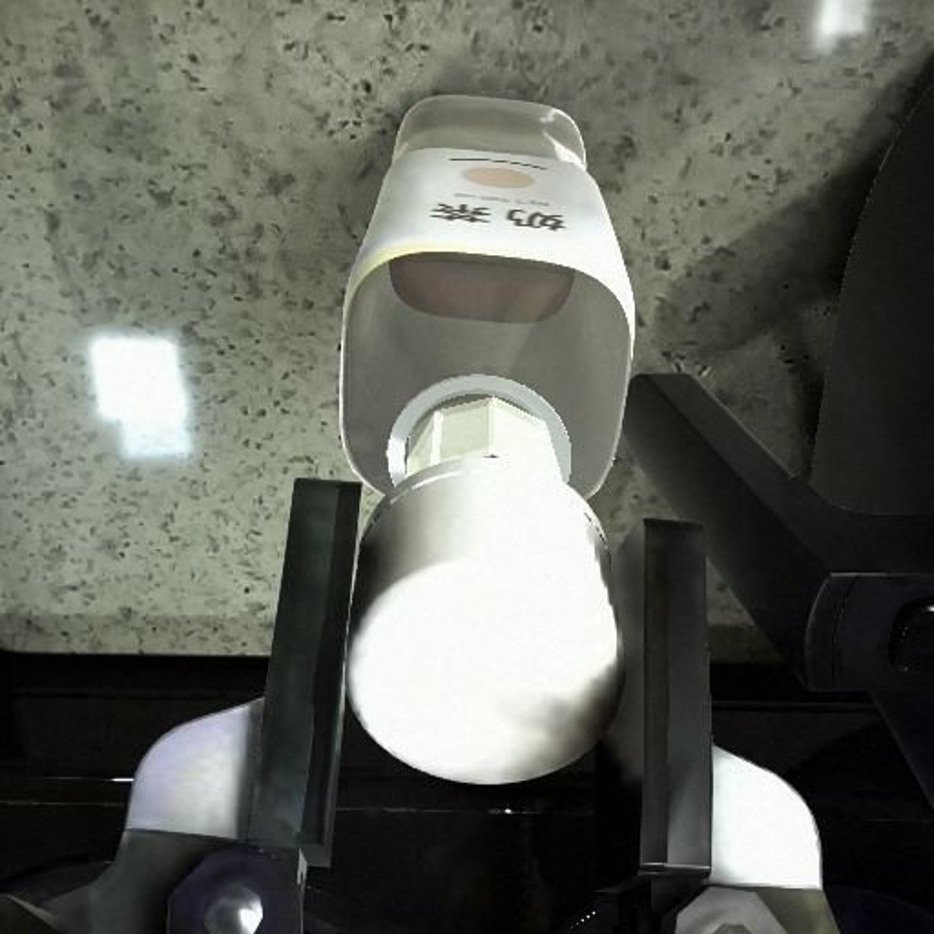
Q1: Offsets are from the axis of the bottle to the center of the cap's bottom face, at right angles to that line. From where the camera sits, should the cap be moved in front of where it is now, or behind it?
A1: behind
